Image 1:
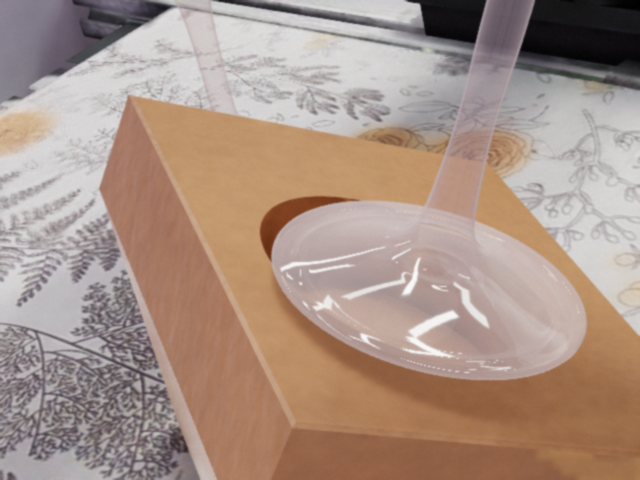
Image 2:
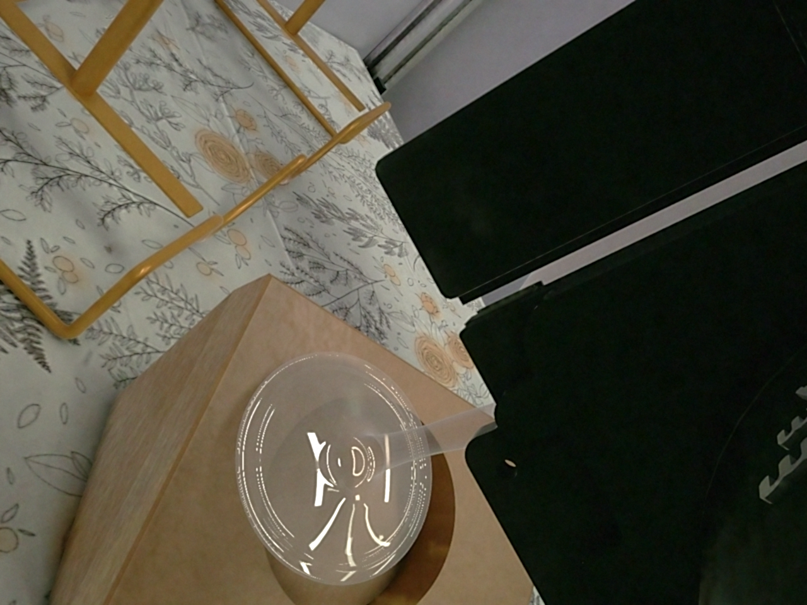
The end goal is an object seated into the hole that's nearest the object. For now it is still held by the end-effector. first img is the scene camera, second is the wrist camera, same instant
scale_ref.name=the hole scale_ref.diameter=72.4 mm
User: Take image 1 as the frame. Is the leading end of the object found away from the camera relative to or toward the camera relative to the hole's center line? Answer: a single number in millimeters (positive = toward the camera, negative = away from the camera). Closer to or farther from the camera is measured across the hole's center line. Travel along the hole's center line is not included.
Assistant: 19.4
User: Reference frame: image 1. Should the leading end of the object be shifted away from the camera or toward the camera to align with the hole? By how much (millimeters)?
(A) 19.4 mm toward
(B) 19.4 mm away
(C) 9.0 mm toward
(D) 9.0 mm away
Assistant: B
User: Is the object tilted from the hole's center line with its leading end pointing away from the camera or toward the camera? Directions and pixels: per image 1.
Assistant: away
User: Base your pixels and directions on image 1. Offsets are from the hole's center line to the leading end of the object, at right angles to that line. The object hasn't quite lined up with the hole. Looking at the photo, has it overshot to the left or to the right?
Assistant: It has overshot to the right.
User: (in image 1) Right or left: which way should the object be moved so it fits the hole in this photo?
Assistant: left
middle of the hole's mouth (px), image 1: (408, 275)
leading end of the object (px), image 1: (428, 287)
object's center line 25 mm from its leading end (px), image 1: (457, 187)
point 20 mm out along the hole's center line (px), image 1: (439, 201)
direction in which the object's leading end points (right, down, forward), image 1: [-0.21, 0.86, 0.47]
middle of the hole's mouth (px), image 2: (365, 508)
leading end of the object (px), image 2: (338, 464)
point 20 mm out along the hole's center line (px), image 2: (400, 510)
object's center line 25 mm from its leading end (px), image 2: (387, 451)
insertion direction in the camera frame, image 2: [-0.56, 0.18, 0.81]
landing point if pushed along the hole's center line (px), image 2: (326, 464)
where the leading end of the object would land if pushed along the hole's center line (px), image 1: (414, 318)
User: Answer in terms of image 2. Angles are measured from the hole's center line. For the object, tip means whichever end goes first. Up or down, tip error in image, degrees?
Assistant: Down 7°
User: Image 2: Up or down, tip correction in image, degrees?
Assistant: Up 7°
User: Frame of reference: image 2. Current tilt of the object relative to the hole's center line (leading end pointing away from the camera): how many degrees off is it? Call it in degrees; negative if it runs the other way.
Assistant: -3
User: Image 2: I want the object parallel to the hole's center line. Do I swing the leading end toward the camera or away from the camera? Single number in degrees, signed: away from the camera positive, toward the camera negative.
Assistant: 3
